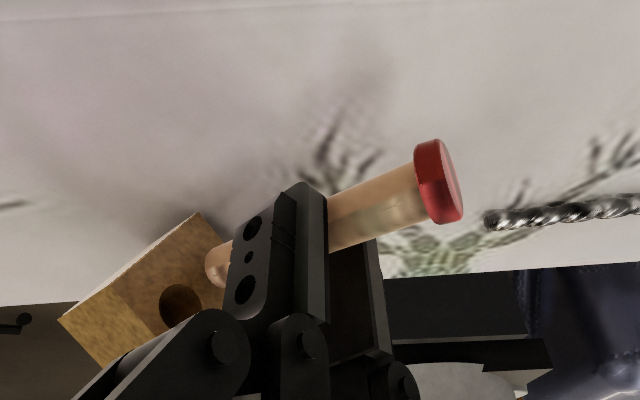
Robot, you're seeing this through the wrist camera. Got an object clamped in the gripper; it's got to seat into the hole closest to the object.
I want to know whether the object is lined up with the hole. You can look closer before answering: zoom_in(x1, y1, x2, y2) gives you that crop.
zoom_in(110, 210, 290, 390)
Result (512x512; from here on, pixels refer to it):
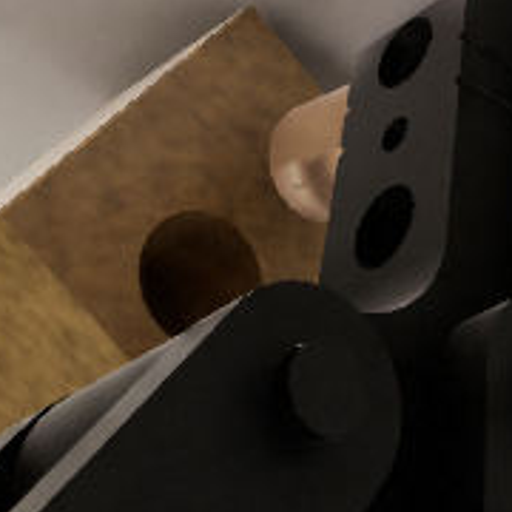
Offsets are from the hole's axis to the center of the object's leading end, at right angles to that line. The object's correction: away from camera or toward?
Toward the camera.
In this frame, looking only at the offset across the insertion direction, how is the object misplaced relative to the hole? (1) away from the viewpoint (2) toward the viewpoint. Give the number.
1
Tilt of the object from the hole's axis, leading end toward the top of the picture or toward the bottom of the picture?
up
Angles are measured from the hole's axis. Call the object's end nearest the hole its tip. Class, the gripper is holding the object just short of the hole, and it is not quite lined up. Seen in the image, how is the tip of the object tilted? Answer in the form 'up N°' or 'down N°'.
up 5°
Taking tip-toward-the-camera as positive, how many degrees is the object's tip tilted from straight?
-6 degrees
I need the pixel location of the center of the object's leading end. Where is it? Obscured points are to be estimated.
(317, 163)
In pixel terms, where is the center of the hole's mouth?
(203, 278)
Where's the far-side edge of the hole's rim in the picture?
(253, 249)
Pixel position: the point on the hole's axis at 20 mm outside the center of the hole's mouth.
(321, 216)
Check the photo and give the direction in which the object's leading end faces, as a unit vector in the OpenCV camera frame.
[-0.73, 0.32, 0.60]
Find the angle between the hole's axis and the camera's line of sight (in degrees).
38
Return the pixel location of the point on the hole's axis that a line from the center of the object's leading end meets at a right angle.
(239, 259)
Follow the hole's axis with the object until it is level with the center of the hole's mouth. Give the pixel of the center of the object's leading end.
(281, 183)
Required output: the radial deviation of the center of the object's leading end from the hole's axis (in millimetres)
16.5
